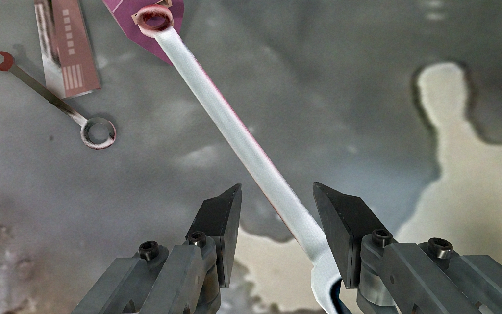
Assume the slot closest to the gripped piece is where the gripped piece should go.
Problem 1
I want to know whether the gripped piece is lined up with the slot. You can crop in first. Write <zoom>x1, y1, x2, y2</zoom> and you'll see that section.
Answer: <zoom>100, 0, 230, 130</zoom>
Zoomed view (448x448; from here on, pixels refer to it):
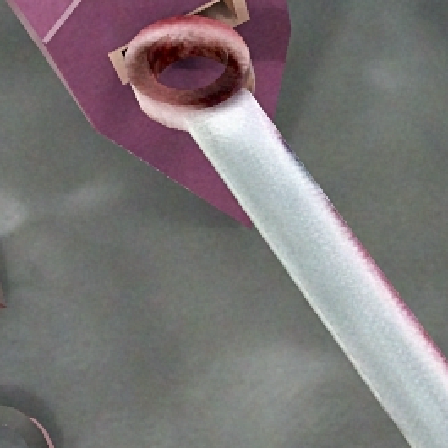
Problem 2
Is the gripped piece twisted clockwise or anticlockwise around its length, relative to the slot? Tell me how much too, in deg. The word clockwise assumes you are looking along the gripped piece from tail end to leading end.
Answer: 5° clockwise
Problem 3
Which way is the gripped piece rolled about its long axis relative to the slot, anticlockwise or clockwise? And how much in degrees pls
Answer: 5° clockwise
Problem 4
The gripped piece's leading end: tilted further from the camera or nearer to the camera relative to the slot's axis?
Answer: further
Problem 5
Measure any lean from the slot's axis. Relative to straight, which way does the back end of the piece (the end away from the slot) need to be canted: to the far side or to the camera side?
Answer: Far side
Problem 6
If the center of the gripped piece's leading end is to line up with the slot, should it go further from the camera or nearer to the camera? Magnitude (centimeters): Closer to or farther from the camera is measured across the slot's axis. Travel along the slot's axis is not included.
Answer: 0.55 cm further
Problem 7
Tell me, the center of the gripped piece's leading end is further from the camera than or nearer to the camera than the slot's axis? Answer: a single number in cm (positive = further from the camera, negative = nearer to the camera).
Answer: -0.55
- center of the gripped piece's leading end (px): [163, 34]
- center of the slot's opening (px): [181, 36]
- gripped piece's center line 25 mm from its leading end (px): [224, 117]
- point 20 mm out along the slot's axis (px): [236, 115]
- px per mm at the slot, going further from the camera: 3.5
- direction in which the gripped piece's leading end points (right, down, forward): [-0.57, -0.79, 0.24]
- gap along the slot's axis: 0.16 cm
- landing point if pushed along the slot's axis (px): [158, 27]
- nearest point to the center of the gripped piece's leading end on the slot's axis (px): [186, 42]
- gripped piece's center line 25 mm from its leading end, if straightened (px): [234, 136]
